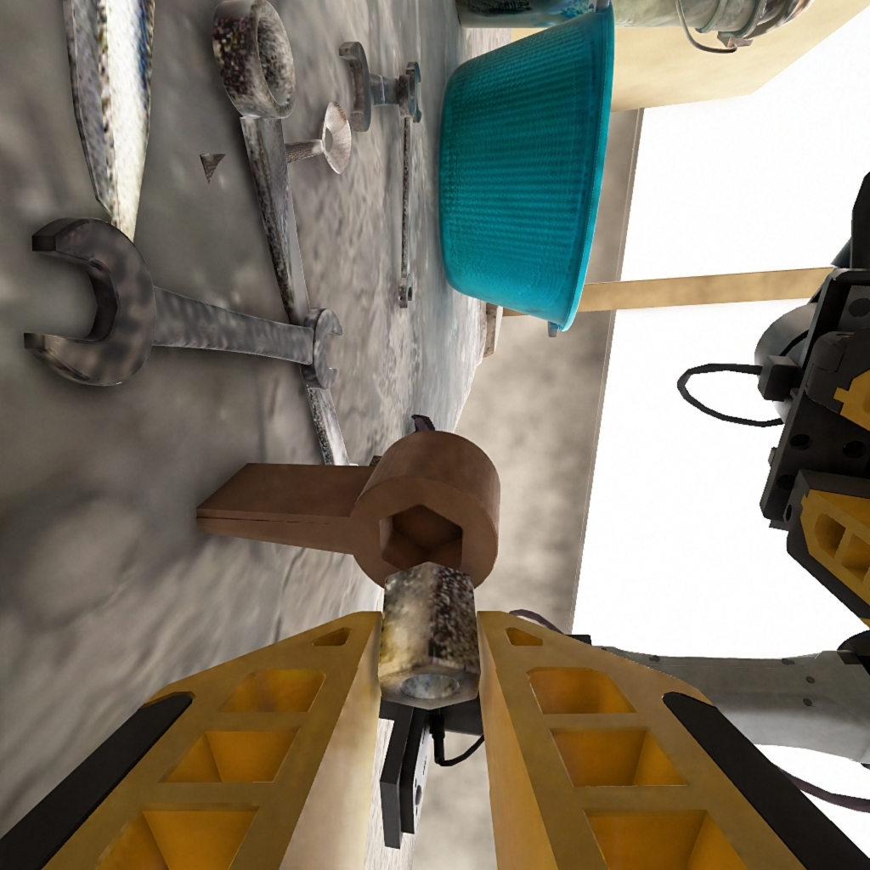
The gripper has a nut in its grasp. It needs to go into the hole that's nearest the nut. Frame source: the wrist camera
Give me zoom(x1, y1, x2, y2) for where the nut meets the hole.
zoom(220, 390, 530, 700)
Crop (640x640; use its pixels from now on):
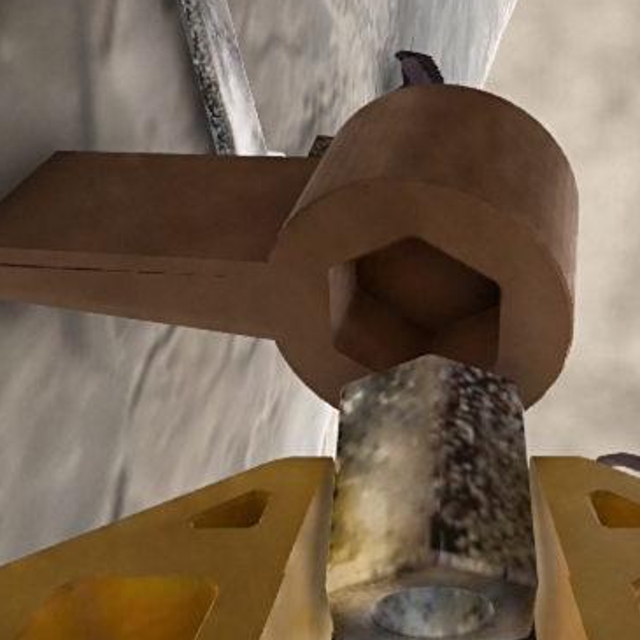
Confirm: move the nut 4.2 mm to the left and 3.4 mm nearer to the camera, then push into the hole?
No. Swing the nut's rear end 12° to the left and 13° nearer to the camera, pivoting on its leading end. Then make that move, and slide it straight in.
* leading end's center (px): [431, 413]
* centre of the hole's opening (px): [413, 317]
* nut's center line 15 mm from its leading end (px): [432, 568]
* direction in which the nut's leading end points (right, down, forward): [-0.01, -0.63, 0.77]
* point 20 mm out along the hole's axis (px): [373, 457]
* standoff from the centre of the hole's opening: 9.3 mm
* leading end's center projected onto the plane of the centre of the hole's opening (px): [445, 352]
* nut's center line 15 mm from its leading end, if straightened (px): [402, 538]
